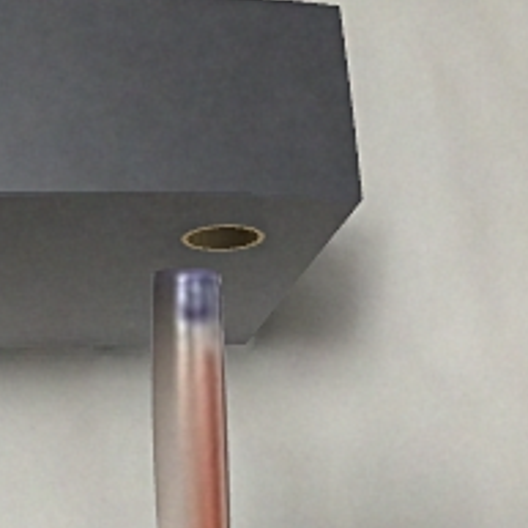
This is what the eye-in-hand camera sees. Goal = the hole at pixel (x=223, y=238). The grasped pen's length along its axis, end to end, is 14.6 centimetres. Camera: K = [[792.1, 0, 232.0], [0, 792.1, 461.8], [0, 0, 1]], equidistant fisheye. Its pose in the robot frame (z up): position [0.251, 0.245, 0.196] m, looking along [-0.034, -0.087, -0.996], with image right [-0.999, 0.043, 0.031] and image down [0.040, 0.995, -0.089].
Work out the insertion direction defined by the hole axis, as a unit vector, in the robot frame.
[0.00, -1.00, 0.00]

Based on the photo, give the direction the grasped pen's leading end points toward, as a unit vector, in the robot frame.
[-0.01, -0.98, 0.18]

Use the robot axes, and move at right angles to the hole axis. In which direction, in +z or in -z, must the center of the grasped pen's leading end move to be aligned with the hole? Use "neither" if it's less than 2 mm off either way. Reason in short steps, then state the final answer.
Move right ≈ 5.6 mm, along [-1.00, 0.00, 0.01]
Move away from the camera ≈ 17.1 mm, along [-0.01, 0.00, -1.00]
z: 5.6 × 0.01 + 17.1 × -1.0 = -17.0 mm
=> -z

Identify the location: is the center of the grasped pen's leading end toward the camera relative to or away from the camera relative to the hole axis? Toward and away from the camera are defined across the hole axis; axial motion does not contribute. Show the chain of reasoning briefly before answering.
Leading end at (186, 271), hole at (223, 238)
Gap along the axis ≈ 11.4 mm
Pushed straight in, it lands at (184, 196)
Its miss has a component of 43.0 px toward the camera
Scale that way ≈ 2.51 px/mm
Offset = 43.0 / 2.51 = 17.1 mm
=> toward

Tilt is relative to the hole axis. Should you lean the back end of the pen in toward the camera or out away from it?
toward

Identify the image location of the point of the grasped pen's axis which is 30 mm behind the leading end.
(193, 489)

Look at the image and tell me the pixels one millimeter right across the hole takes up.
6.2

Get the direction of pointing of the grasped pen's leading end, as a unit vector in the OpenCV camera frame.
[-0.03, -1.00, -0.09]

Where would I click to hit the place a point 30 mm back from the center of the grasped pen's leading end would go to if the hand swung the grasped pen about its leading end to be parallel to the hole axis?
(194, 491)
